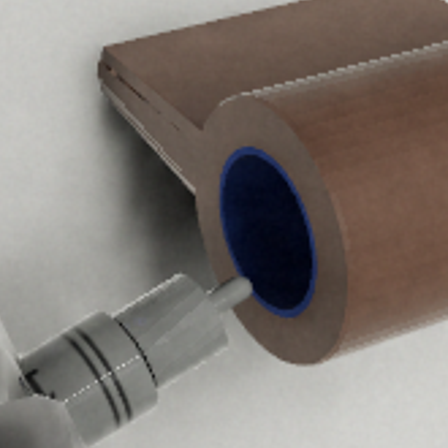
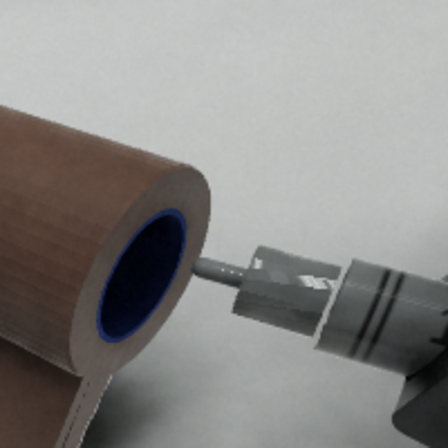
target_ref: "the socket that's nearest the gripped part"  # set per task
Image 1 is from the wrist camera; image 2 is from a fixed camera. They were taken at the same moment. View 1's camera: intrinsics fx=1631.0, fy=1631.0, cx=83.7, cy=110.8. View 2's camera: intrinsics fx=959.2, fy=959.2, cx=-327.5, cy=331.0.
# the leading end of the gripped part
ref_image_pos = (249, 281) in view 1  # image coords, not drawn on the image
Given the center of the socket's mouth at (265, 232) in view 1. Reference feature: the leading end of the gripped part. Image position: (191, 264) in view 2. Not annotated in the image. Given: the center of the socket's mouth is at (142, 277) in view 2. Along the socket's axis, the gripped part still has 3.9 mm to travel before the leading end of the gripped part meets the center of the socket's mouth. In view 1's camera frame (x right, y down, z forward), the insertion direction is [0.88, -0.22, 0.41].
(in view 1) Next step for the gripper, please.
Swing the gripped part's tail end 14° up in the image and 8° towards the camera, pivoting on its leading end. Move the gripped part 0.48 cm up in the image. Then push it straight in.
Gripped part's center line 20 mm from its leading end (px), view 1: (101, 374)
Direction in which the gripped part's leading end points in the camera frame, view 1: [0.83, -0.47, 0.30]
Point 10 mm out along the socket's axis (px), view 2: (214, 307)
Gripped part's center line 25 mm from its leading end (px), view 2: (412, 326)
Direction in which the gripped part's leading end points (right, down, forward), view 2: [-0.79, -0.34, 0.52]
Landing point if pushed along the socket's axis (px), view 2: (163, 254)
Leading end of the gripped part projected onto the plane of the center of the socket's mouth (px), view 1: (279, 272)

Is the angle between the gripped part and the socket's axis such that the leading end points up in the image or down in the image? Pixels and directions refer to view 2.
Down

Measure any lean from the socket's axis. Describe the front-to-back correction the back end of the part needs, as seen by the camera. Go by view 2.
Leaning toward the camera
